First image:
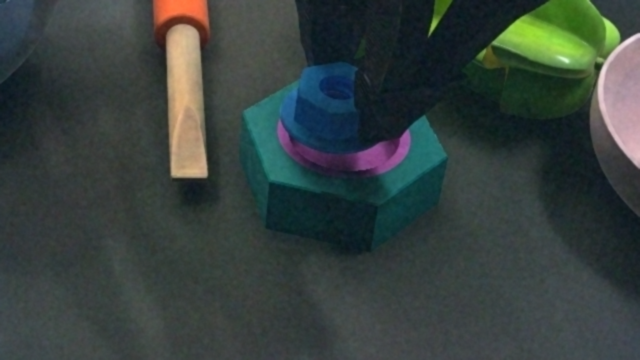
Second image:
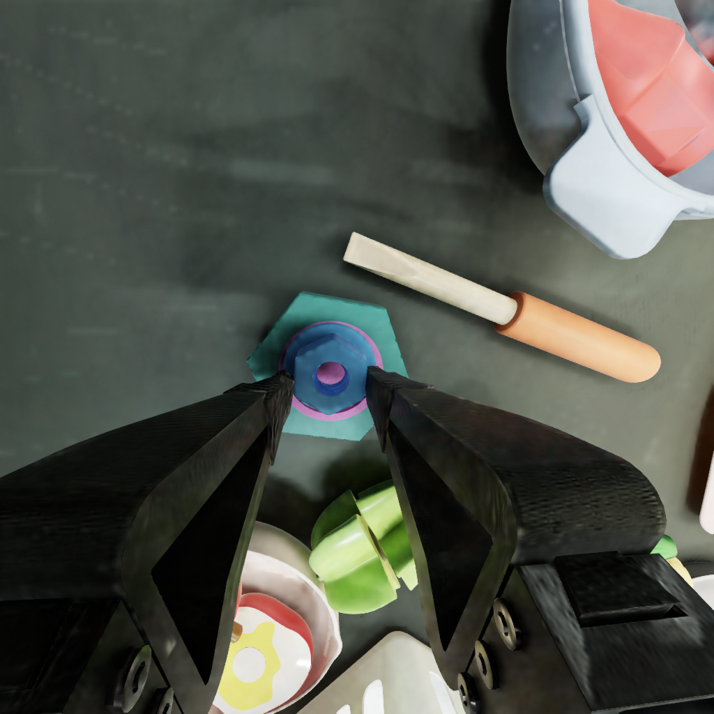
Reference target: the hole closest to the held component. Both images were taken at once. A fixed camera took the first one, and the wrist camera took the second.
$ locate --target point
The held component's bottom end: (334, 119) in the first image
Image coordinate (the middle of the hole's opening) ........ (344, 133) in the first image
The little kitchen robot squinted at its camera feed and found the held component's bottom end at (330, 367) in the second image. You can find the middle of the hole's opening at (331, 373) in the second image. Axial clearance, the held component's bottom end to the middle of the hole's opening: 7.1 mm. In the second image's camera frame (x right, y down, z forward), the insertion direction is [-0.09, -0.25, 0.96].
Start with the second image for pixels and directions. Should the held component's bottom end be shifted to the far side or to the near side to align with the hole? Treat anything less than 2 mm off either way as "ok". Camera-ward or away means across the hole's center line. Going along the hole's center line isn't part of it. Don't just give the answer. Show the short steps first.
The second image: leading end at (330, 367), hole at (331, 373)
The first image: leading end at (334, 119), hole at (344, 133)
Let g be the gap along the axis, d the offset away from the second image's camera, and s the offset to the right in the second image
s ≈ -0.3 mm
In the second image it looks -2.2 mm out along the axis: 0.3 g + 0.95 d = -2.2
In the first image it looks 3.7 mm out along the axis: 0.77 g + 0.35 d + 0.53 s = 3.7
Solving: g = 7.1 mm, d = -4.6 mm
Answer: Far side

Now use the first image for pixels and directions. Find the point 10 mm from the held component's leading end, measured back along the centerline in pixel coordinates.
(337, 94)

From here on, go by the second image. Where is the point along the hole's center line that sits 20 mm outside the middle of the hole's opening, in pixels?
(332, 390)

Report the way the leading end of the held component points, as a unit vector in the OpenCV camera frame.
[-0.09, -0.27, 0.96]

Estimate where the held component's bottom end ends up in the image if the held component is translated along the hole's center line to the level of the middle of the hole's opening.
(330, 362)

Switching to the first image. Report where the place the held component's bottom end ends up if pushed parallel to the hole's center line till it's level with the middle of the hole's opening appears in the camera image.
(332, 137)
